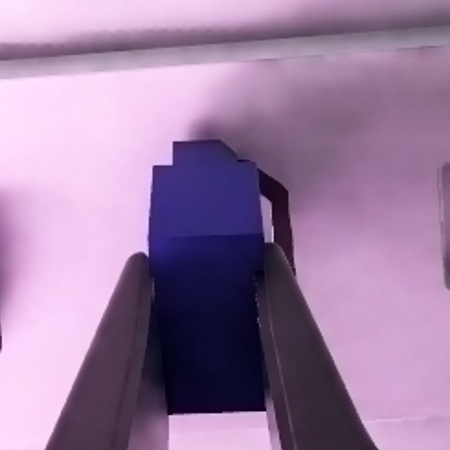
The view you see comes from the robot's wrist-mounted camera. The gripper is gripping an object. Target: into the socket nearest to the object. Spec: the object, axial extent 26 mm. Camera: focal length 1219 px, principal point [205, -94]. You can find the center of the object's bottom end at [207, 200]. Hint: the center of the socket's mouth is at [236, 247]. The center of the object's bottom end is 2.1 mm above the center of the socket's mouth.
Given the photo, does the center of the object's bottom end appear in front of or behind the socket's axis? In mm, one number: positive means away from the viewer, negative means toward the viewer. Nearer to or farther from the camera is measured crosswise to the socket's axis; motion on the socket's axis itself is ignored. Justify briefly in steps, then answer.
Leading end at [207, 200], socket at [236, 247]
Gap along the axis ≈ 2.1 mm
Pushed straight in, it lands at [207, 194]
Its miss has a component of 53.6 px toward the viewer
Scale that way ≈ 7.51 px/mm
Offset = 53.6 / 7.51 = 7.1 mm
=> -7.1
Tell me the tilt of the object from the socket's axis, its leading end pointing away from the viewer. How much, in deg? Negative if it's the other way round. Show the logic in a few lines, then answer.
Leading end at [207, 200]
20 mm back along its center line: [208, 291]
If it were straight, that would be at [206, 272]
The difference has a component of 19.6 px away from the viewer
At about 8.7 px/mm, that's 19.6 / 8.7 = 2.3 mm
Its back end leans asin(2.3 / 20) = 7° that way, so its leading end points toward the viewer
=> -7
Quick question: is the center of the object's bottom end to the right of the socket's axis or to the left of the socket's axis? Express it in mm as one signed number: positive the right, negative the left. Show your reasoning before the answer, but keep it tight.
Leading end at [207, 200], socket at [236, 247]
Gap along the axis ≈ 2.1 mm
Pushed straight in, it lands at [207, 194]
Its miss has a component of 28.3 px to the left
Scale that way ≈ 7.9 px/mm
Offset = 28.3 / 7.9 = 3.6 mm
=> -3.6
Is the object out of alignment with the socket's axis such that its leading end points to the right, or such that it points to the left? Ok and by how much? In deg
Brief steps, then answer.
Leading end at [207, 200]
20 mm back along its center line: [208, 291]
If it were straight, that would be at [206, 272]
The difference has a component of 1.7 px to the right
At about 9.22 px/mm, that's 1.7 / 9.22 = 0.2 mm
Its back end leans asin(0.2 / 20) = 1° that way, so its leading end points to the left
=> left, 1 deg
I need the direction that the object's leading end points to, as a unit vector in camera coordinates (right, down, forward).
[-0.01, -0.26, 0.97]
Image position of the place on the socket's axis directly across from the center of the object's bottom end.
[237, 254]
